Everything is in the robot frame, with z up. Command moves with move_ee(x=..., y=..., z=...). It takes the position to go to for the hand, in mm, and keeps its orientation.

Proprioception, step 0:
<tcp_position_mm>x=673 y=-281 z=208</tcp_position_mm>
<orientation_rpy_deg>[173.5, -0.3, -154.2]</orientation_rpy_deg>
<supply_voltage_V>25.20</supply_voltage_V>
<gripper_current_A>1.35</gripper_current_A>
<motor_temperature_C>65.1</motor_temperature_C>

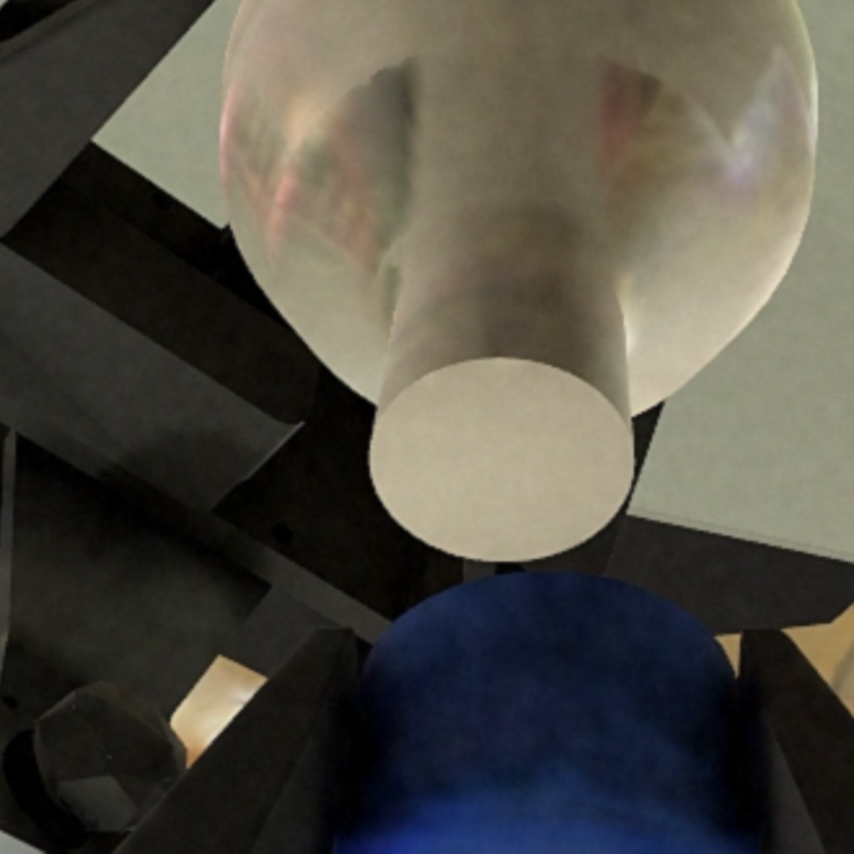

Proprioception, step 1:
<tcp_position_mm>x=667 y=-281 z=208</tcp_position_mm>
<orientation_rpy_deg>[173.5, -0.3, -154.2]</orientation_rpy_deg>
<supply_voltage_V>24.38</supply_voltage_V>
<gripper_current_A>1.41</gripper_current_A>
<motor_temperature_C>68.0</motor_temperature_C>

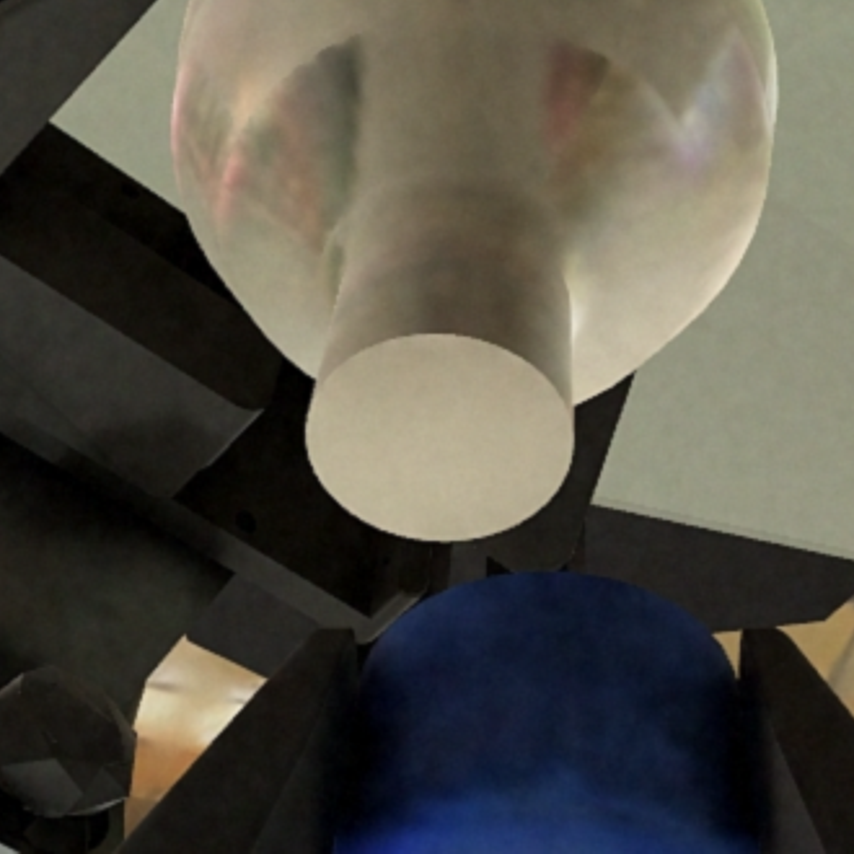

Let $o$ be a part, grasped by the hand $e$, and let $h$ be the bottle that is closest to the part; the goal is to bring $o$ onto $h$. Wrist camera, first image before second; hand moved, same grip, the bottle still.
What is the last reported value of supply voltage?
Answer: 24.38 V
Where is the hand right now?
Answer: x=667 y=-281 z=208
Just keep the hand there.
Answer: move_ee(x=667, y=-281, z=208)
